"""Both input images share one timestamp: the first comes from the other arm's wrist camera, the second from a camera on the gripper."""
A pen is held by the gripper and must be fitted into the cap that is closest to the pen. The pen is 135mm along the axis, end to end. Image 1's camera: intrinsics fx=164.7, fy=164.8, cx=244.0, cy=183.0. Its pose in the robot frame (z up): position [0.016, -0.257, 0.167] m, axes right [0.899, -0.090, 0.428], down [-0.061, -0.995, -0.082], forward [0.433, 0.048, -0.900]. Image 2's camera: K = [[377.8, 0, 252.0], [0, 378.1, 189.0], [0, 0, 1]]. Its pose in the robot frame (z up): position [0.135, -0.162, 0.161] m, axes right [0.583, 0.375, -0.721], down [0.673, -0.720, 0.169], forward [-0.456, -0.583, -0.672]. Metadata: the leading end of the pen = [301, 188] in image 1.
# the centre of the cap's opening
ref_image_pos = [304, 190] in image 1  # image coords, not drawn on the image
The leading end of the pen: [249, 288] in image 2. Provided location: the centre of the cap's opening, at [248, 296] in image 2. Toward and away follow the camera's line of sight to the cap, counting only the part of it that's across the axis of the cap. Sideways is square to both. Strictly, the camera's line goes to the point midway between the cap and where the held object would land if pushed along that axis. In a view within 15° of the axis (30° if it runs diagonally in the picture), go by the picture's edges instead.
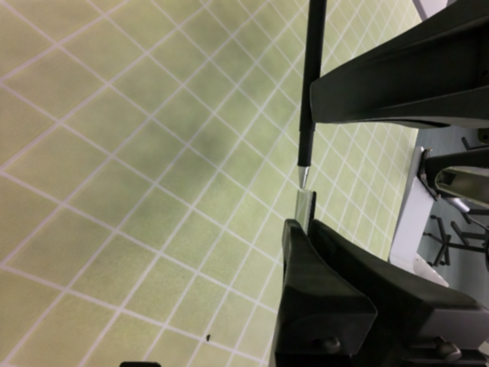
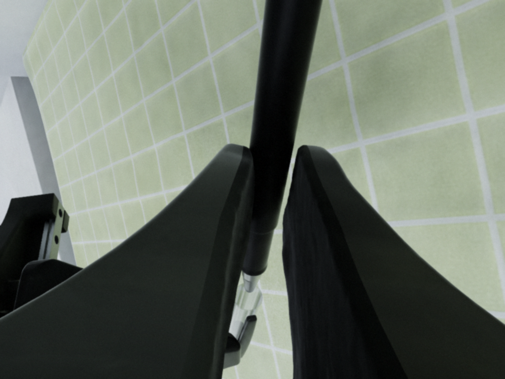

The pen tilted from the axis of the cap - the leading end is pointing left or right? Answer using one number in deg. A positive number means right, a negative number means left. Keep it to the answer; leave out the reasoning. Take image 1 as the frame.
2
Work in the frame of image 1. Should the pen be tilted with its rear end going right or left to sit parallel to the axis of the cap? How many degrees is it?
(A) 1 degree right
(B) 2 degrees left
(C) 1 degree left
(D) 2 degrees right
D
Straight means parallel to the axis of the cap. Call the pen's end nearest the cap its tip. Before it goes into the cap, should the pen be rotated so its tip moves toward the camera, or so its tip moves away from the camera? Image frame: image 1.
It should be rotated so its tip moves toward the camera.
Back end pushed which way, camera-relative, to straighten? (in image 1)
Away from the camera.
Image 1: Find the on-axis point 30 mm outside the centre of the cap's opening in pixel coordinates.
[310, 145]
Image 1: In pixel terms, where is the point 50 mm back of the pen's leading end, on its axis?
[309, 107]
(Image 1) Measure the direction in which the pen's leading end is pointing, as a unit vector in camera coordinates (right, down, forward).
[0.01, 0.96, 0.27]
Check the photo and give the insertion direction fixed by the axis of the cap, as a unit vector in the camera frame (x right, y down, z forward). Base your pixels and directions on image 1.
[-0.04, 0.97, 0.22]
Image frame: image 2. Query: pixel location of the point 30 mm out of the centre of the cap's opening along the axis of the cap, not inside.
[263, 249]
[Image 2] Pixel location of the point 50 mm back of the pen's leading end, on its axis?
[265, 184]
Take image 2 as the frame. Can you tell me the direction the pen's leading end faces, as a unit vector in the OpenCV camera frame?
[-0.08, 0.67, 0.73]
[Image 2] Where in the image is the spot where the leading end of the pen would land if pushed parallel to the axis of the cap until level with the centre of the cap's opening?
[248, 290]
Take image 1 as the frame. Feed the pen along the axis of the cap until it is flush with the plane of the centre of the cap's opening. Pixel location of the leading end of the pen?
[301, 190]
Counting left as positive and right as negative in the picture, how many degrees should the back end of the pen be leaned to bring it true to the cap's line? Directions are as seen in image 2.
-4°
